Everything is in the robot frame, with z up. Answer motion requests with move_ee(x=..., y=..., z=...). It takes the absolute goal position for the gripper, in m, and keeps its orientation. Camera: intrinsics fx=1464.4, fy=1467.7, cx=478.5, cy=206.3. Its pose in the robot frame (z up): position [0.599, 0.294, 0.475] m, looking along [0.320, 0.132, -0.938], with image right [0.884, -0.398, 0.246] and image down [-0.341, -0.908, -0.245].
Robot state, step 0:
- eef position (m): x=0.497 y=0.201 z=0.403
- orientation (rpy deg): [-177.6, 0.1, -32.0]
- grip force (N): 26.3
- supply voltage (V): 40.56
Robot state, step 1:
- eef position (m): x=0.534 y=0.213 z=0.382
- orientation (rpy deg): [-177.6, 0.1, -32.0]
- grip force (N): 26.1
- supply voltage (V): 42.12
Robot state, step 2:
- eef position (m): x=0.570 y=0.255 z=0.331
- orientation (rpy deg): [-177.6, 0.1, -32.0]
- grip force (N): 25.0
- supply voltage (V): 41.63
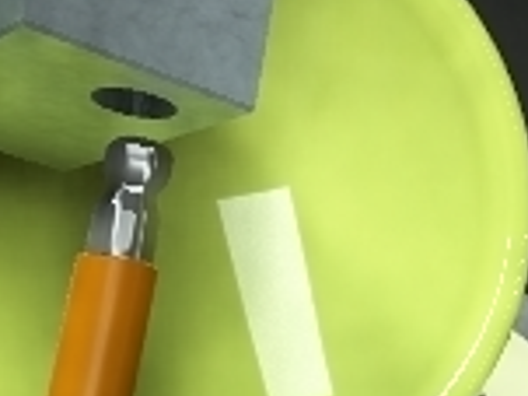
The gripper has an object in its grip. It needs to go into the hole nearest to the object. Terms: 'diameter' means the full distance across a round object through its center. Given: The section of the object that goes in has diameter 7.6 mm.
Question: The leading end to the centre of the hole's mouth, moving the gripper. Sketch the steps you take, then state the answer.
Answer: Now at x=0.570 y=0.255 z=0.331
Move by x=0.001 y=0.004 z=0.001
x: 0.570 + 0.001 = 0.571
y: 0.255 + 0.004 = 0.259
z: 0.331 + 0.001 = 0.332
So: move_ee(x=0.571, y=0.259, z=0.332)
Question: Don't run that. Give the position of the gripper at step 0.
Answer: x=0.497 y=0.201 z=0.403
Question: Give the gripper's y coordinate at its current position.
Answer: 0.255
